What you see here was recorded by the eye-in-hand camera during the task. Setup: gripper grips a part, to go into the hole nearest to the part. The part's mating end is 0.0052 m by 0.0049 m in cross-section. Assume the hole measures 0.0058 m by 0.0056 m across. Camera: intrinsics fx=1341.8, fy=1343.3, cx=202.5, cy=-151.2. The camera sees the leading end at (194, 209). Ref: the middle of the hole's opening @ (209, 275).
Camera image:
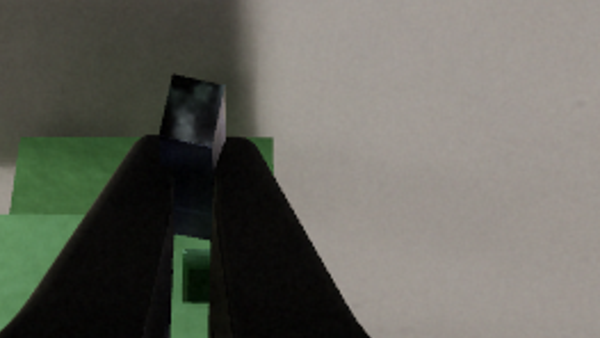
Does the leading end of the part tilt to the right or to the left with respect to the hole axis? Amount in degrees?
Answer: 1 degree right

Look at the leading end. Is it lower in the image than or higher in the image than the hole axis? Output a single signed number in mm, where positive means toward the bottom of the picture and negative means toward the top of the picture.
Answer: 0

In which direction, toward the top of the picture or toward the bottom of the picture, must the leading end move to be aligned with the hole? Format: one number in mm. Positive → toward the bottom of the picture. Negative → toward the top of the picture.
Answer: 0

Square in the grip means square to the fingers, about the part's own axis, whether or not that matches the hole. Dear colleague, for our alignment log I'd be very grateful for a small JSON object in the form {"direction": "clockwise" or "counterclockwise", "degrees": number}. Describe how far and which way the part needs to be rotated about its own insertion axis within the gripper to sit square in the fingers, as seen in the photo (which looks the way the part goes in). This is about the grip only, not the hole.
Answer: {"direction": "counterclockwise", "degrees": 10}

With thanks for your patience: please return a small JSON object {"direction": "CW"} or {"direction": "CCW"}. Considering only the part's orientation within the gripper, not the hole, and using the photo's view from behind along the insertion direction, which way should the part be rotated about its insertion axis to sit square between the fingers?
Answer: {"direction": "CCW"}

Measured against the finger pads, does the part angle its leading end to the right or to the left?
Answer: Right

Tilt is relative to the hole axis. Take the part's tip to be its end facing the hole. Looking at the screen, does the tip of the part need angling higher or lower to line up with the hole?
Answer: Higher

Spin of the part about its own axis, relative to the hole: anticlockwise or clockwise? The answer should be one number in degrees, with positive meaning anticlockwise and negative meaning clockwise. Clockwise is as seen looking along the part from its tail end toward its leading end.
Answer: -10

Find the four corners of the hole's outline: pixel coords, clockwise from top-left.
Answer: (183, 248), (236, 249), (236, 303), (181, 302)

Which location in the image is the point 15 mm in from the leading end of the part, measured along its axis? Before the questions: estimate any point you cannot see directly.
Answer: (182, 147)

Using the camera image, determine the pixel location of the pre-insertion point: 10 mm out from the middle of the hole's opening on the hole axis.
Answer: (205, 257)

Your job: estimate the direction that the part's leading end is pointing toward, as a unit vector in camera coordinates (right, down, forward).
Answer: [0.06, 0.55, 0.83]

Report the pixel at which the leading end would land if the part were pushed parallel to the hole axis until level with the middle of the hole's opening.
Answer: (207, 272)

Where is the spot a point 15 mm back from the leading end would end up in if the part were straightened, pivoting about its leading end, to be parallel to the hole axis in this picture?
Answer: (185, 165)
